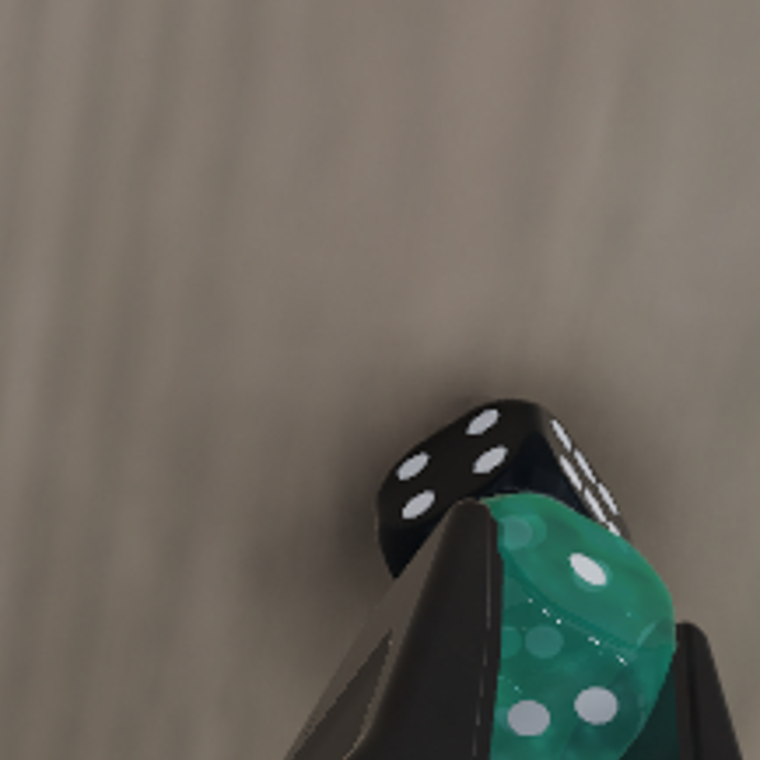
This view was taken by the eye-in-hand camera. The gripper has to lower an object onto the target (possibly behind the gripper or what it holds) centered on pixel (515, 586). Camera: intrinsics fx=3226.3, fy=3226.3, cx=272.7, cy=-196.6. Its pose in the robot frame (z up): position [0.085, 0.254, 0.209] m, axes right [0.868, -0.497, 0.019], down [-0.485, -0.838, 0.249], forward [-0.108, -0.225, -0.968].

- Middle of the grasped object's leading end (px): (528, 587)
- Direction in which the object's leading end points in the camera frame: [0.07, -0.34, 0.94]
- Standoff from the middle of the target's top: 9.4 mm
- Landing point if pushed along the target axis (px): (515, 519)
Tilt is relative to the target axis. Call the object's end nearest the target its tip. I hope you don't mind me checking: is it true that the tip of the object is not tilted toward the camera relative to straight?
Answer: No
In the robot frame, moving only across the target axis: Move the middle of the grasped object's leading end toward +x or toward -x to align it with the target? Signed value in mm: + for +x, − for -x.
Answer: -2.4
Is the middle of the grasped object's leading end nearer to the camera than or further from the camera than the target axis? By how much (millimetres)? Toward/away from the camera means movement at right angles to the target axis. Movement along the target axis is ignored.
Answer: Nearer, 4.9 mm
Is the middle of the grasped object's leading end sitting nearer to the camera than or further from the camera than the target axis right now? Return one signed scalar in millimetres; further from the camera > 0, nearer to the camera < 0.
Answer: -4.9
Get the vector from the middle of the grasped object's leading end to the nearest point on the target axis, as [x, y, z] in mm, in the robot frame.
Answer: [-2.4, -4.4, 0.0]
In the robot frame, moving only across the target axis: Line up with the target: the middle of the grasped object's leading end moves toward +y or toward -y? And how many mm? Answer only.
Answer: -y, 4.4 mm
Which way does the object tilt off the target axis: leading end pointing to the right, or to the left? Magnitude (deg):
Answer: Right, 6°
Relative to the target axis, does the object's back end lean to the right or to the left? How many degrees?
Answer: Left, 6°
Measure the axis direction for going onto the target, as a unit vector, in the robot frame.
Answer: [0.00, 0.00, -1.00]
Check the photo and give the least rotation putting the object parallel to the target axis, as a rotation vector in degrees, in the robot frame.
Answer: [-2, 7, 0]
